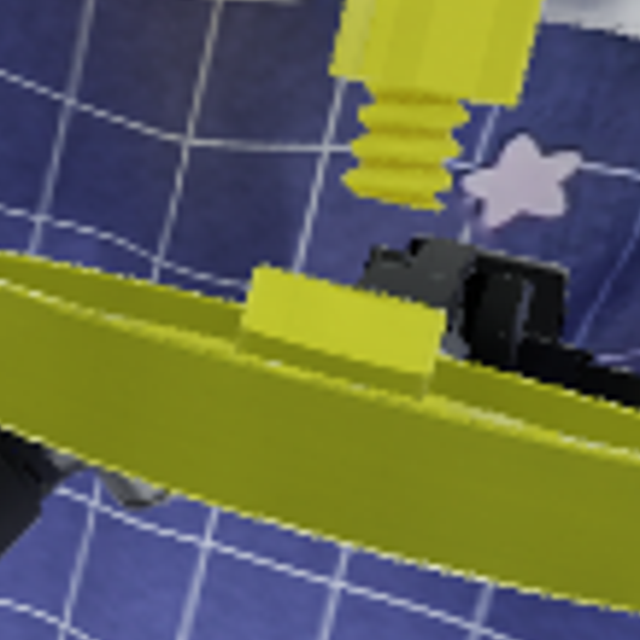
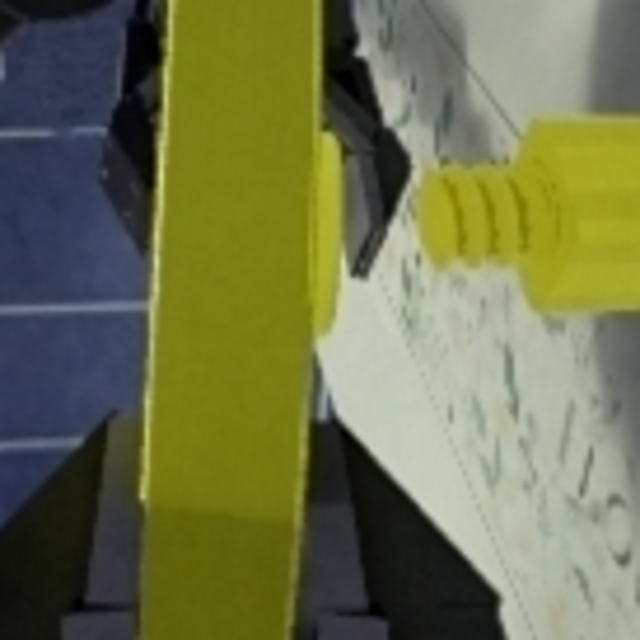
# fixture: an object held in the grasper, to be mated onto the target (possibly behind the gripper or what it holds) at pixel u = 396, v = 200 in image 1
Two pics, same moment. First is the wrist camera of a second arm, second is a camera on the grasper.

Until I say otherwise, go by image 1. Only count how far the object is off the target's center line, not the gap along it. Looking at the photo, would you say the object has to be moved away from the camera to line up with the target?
Yes
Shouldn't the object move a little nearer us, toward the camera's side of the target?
No
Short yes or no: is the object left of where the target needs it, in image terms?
Yes
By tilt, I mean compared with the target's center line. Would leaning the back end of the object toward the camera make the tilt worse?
Yes
